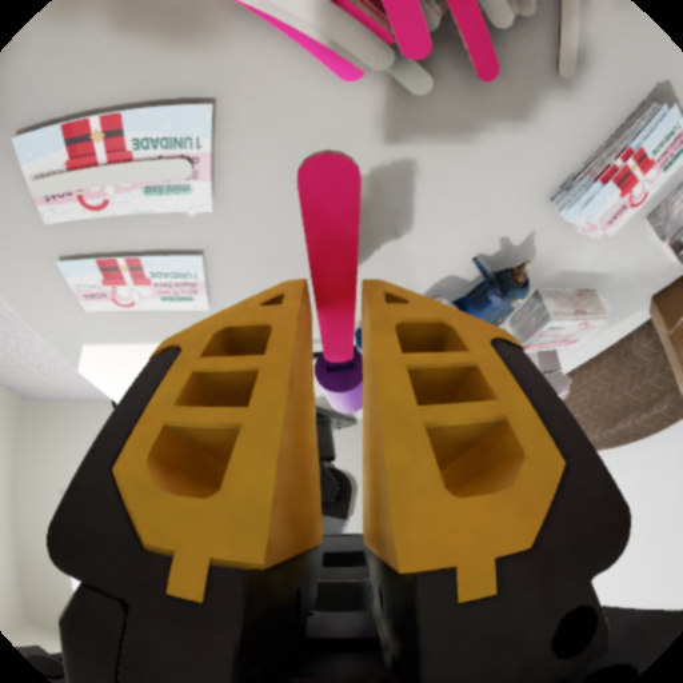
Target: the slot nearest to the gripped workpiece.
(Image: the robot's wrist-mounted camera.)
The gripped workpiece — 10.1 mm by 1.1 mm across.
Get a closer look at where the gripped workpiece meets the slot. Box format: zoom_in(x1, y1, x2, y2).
zoom_in(290, 290, 430, 430)
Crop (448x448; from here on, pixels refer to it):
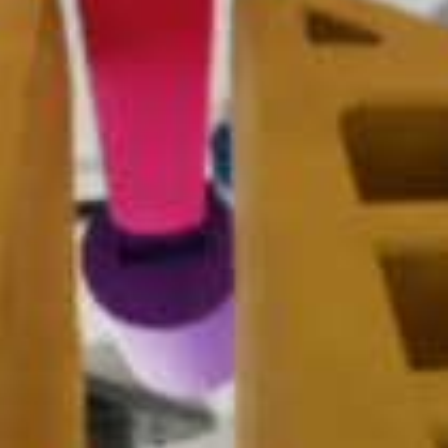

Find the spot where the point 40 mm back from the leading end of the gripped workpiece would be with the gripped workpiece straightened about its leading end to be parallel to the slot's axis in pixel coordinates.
(100, 35)

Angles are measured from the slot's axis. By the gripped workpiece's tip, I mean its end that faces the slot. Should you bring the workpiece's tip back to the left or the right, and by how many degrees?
The right, 5.0°

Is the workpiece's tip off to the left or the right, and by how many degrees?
The left, 5.0°

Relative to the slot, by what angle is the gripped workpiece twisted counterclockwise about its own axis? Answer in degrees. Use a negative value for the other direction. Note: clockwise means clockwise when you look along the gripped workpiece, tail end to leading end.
-6.1

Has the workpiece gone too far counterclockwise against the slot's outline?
No

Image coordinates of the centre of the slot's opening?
(161, 250)

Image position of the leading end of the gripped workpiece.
(158, 229)

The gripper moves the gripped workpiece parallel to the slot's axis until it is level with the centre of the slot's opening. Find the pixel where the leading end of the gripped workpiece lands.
(168, 262)

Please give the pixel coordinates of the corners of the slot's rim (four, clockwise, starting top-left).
(113, 247), (206, 231), (209, 252), (116, 268)

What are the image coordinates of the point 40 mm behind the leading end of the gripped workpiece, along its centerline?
(147, 37)

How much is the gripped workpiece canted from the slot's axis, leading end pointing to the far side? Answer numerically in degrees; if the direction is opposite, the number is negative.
2.0

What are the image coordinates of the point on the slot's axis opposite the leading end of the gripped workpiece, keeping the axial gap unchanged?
(150, 216)

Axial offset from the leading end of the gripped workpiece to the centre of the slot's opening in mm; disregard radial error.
10.9 mm

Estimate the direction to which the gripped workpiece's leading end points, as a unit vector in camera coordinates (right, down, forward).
[0.01, 0.43, 0.90]

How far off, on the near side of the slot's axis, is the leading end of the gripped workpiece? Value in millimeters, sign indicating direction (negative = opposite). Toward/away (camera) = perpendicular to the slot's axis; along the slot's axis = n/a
1.9

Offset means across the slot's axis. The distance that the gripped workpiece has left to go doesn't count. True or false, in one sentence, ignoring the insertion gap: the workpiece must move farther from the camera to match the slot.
True, it must move farther from the camera.
